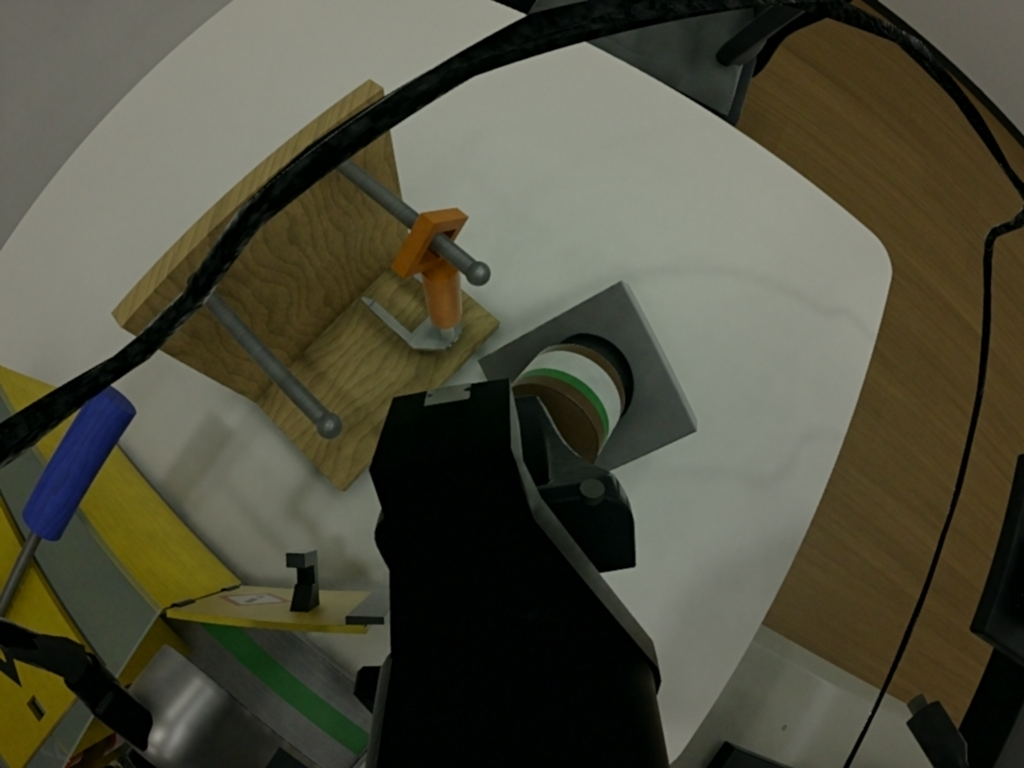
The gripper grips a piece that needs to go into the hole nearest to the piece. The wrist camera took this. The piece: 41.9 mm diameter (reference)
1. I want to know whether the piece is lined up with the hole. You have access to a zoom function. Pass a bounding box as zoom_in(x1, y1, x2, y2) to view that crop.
zoom_in(470, 280, 690, 500)
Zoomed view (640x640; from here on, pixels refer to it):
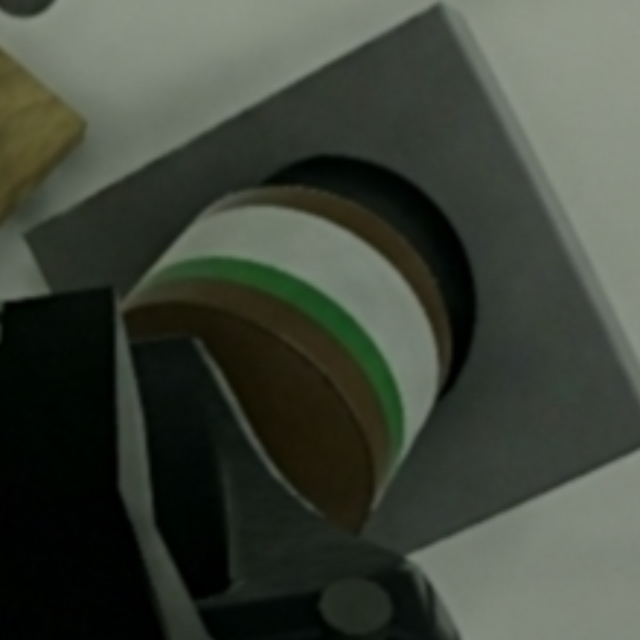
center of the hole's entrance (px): (327, 304)
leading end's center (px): (313, 311)
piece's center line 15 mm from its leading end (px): (272, 370)
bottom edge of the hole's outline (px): (324, 451)
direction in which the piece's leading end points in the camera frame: [0.46, -0.52, 0.72]
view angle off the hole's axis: 14°
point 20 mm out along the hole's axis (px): (296, 322)
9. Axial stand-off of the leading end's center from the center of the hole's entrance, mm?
Can't tell exactly from nearly end-on: roughly 5 to 28 mm. A side view would settle it.
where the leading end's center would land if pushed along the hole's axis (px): (329, 302)
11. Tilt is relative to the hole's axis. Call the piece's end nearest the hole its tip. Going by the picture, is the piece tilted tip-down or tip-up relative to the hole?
tip-up
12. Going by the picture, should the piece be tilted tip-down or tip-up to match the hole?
tip-down
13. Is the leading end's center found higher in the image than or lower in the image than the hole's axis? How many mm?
0 mm
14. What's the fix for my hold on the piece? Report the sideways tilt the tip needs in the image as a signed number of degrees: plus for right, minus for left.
-10°
